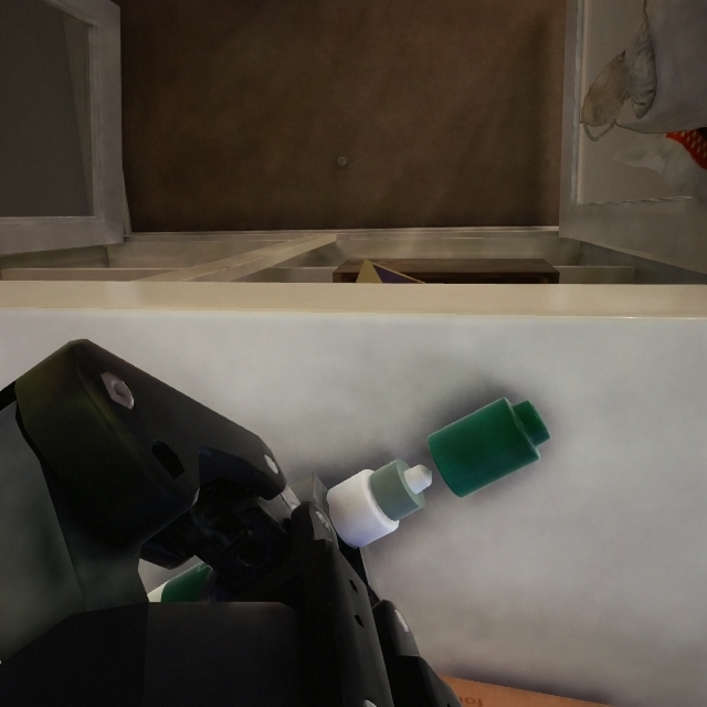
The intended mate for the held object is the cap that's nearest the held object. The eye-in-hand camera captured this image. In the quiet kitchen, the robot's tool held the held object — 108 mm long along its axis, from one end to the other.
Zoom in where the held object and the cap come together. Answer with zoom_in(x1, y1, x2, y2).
zoom_in(320, 360, 510, 550)
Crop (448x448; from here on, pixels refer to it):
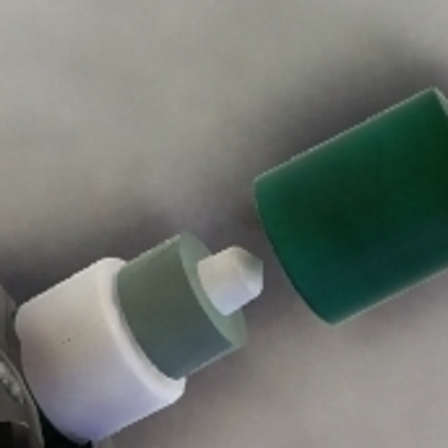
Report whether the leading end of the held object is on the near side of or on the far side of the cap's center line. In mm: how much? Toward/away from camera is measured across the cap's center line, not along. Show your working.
Leading end at x=263, y=261, cap at x=294, y=250
Gap along the axis ≈ 3.3 mm
Pushed straight in, it lands at x=288, y=248
Its miss has a component of 4.6 px to the near side
Scale that way ≈ 2.03 px/mm
Offset = 4.6 / 2.03 = 2.3 mm
Final answer: 2.3 mm to the near side
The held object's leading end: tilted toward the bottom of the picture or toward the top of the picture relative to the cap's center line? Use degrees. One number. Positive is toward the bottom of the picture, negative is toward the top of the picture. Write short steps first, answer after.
Leading end at x=263, y=261
30 mm back along its center line: x=50, y=376
If it were straight, that would be at x=48, y=370
The difference has a component of 5.7 px toward the bottom of the picture
At about 8.63 px/mm, that's 5.7 / 8.63 = 0.7 mm
Its tail end leans asin(0.7 / 30) = 1° that way, so its leading end points toward the top of the picture
Final answer: -1
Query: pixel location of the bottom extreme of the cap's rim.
x=331, y=320
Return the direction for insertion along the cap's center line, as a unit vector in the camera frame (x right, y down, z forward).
[0.82, -0.50, -0.27]
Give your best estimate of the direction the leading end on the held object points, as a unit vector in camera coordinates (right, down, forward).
[0.81, -0.52, -0.26]
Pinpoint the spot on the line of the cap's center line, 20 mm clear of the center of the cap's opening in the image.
x=148, y=324
